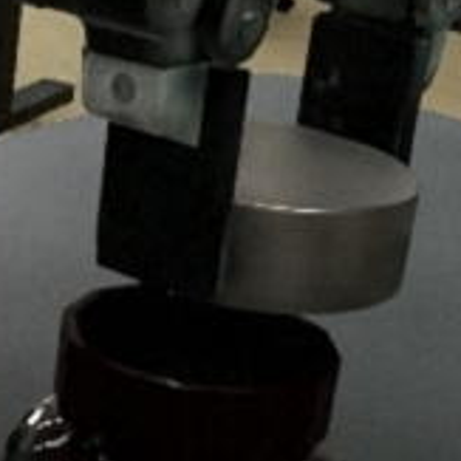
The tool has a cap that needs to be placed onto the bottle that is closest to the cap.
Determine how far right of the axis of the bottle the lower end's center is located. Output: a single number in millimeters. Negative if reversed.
6.0

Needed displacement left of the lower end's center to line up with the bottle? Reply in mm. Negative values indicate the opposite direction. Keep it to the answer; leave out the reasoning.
6.0

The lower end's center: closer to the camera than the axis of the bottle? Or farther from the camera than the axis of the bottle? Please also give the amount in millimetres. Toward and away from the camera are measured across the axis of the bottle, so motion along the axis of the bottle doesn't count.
13.2 mm farther

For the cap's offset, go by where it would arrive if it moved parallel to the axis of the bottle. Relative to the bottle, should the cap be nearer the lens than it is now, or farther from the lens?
Nearer

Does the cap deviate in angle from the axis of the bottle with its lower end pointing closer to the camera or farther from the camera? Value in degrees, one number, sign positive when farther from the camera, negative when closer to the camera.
-1

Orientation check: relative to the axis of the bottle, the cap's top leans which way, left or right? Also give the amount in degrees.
0 degrees
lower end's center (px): (248, 256)
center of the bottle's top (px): (201, 333)
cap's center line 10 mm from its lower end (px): (257, 202)
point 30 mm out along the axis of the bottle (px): (227, 166)
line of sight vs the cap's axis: 71 degrees
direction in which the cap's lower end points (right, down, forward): [-0.13, 0.91, 0.38]
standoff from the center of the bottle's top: 10.5 mm
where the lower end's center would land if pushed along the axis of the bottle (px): (239, 311)
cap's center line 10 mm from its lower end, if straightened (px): (257, 203)
